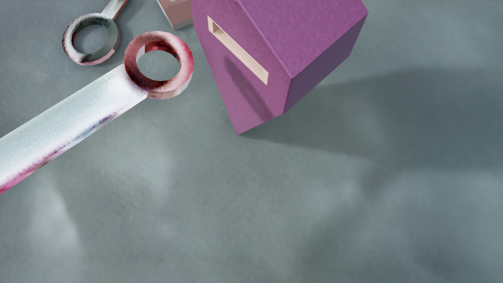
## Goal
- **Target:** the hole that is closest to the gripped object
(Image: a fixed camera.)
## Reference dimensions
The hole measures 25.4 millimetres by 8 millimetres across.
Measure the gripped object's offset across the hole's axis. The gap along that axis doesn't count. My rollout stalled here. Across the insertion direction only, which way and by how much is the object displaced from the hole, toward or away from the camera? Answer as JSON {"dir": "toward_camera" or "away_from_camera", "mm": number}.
{"dir": "away_from_camera", "mm": 8}
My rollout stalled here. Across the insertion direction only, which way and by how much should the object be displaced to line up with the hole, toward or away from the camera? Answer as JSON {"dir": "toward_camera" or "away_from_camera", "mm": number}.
{"dir": "toward_camera", "mm": 8}
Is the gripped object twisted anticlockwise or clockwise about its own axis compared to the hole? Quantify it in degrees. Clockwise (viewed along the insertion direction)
6.5 degrees clockwise
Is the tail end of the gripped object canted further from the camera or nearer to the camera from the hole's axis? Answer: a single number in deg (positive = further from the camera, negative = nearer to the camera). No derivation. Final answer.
-7.9
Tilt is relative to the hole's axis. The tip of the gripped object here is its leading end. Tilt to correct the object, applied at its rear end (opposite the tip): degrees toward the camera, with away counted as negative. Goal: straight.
-7.9°
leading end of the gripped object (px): [185, 48]
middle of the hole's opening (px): [237, 50]
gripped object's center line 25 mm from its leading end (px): [127, 85]
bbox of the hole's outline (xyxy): [212, 21, 263, 79]
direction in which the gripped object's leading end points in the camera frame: [0.72, -0.57, 0.39]
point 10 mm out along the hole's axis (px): [216, 67]
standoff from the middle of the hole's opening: 12 mm
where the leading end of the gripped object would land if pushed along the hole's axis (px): [210, 28]
